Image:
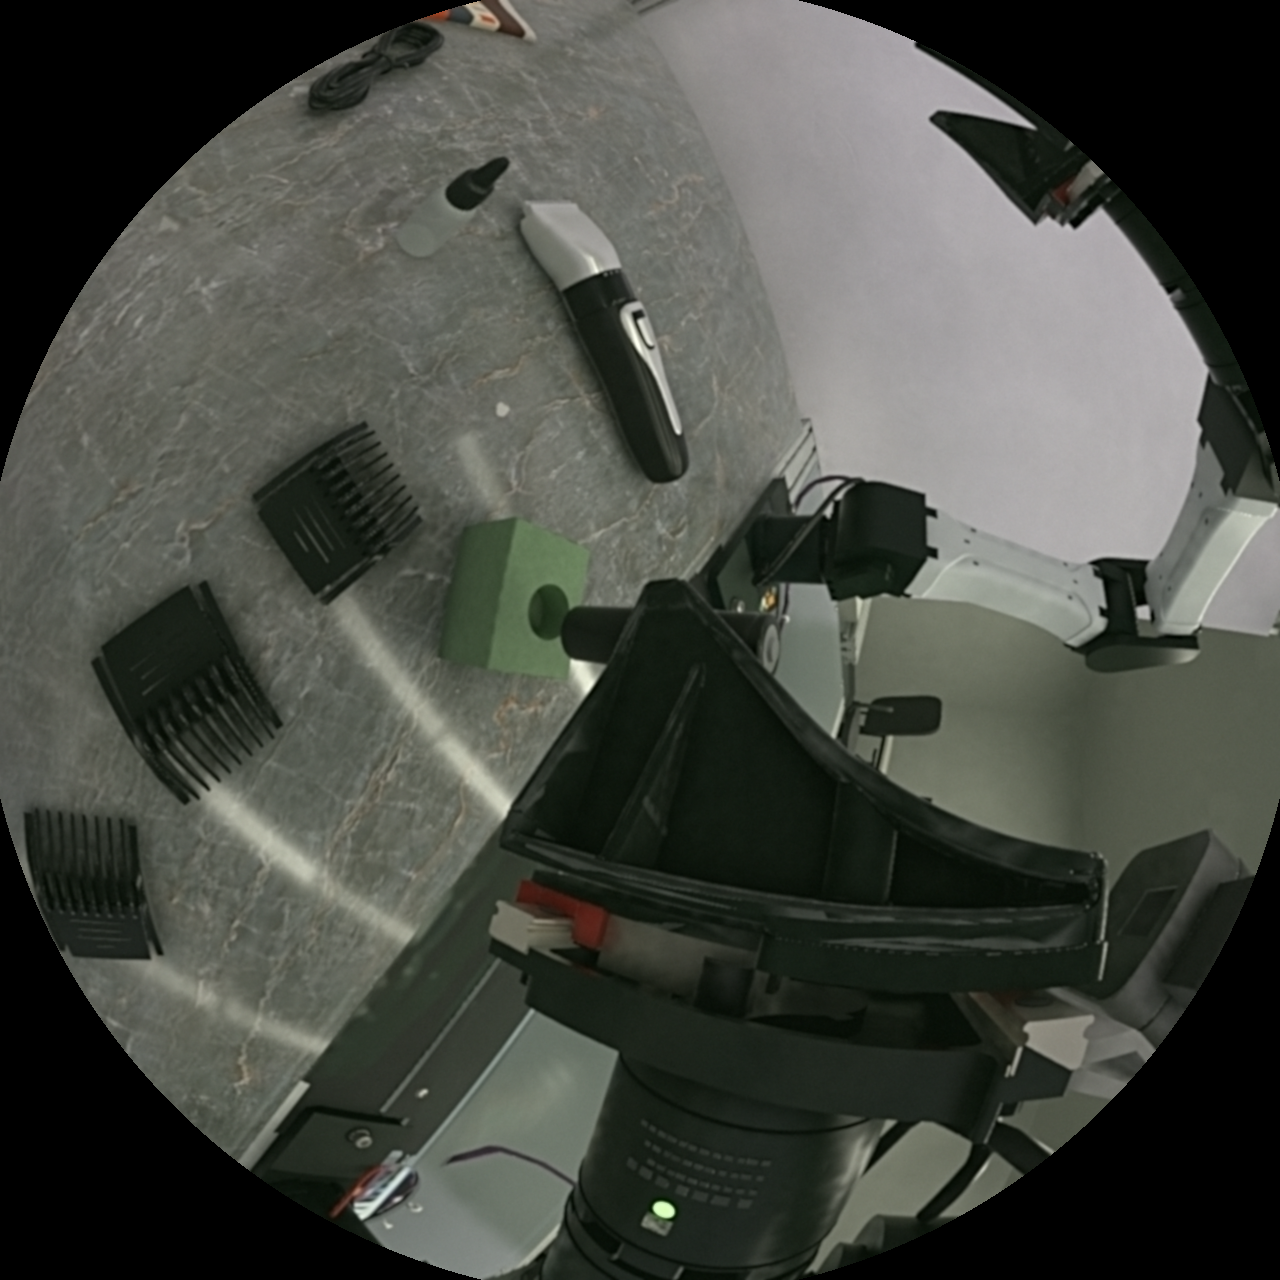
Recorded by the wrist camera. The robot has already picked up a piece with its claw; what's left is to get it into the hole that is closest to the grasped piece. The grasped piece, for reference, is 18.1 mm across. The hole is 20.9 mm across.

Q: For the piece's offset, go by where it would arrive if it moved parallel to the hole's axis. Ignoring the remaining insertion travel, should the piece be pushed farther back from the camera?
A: Yes.

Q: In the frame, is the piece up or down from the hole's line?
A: It's down from the line in the frame.

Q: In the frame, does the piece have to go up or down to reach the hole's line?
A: It has to go up in the frame.
